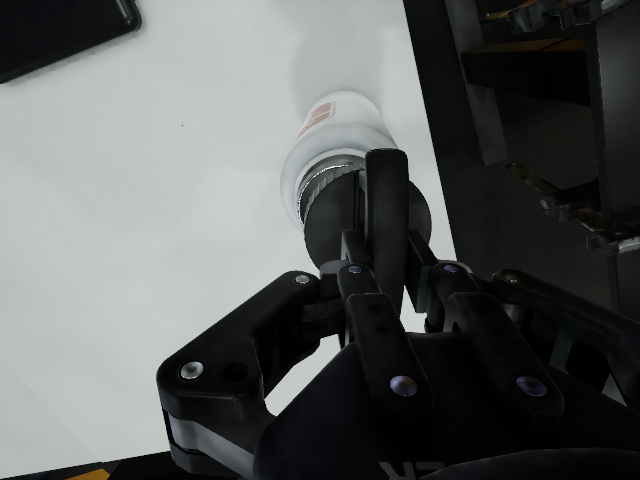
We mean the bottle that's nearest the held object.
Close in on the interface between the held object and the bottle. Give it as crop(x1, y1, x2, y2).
crop(220, 90, 470, 340)
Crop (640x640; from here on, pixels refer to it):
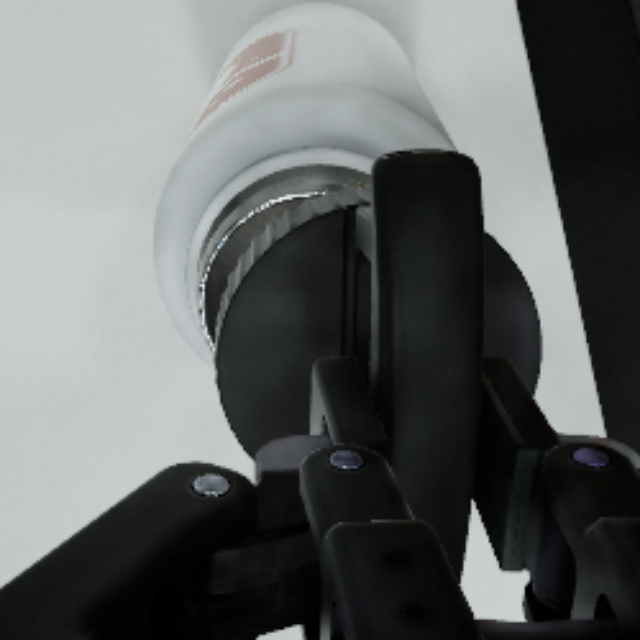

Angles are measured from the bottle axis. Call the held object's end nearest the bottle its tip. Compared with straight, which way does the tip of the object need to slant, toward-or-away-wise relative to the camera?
Toward the camera

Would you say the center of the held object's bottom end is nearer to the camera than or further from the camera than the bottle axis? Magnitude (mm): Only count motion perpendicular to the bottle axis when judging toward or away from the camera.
further, 3 mm

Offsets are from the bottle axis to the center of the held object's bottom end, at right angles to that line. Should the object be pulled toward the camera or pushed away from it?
pulled

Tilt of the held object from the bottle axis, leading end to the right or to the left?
left

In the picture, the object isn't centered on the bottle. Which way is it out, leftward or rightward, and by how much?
Rightward, 11 mm

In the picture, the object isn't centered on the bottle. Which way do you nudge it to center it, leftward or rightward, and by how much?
Leftward, 11 mm
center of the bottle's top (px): (317, 307)
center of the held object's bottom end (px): (364, 333)
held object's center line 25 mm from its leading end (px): (382, 370)
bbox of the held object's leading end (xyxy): [216, 184, 510, 467]
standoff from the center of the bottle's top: 9 mm
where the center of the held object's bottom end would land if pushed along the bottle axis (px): (362, 317)
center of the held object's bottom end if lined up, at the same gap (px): (317, 323)
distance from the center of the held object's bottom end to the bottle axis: 11 mm
